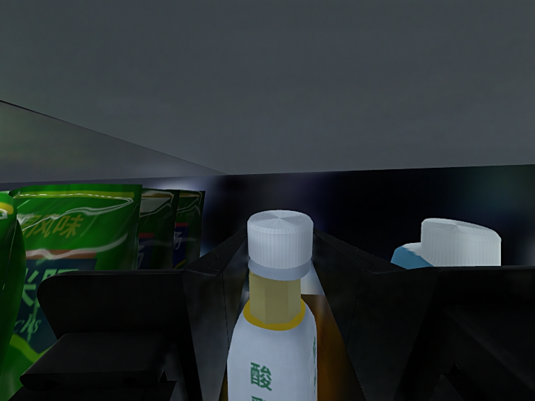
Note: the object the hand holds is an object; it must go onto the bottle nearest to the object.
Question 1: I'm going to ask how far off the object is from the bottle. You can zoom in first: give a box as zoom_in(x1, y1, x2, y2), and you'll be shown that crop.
zoom_in(210, 210, 320, 320)
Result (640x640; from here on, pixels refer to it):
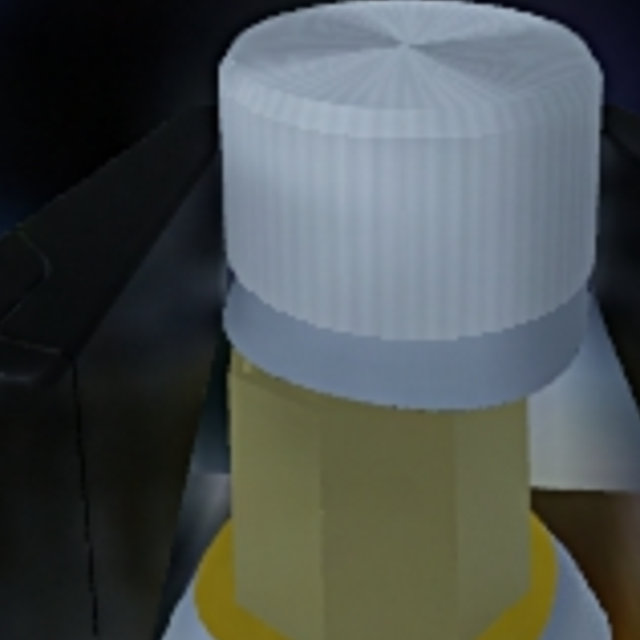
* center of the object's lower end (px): x=408, y=291
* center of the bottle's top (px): x=375, y=341
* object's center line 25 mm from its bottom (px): x=407, y=58
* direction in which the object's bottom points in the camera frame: [0.02, 0.98, 0.21]
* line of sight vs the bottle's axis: 66 degrees
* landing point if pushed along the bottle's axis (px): x=409, y=342
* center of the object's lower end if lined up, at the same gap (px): x=374, y=291
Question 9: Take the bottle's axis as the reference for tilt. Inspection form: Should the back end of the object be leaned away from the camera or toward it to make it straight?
The back end should be leaned 10° away from the camera.
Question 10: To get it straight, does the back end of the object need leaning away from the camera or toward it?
Away from the camera
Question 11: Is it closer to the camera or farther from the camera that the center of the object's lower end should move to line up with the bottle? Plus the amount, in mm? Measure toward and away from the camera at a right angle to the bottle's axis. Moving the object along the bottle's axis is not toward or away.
farther, 0.3 mm
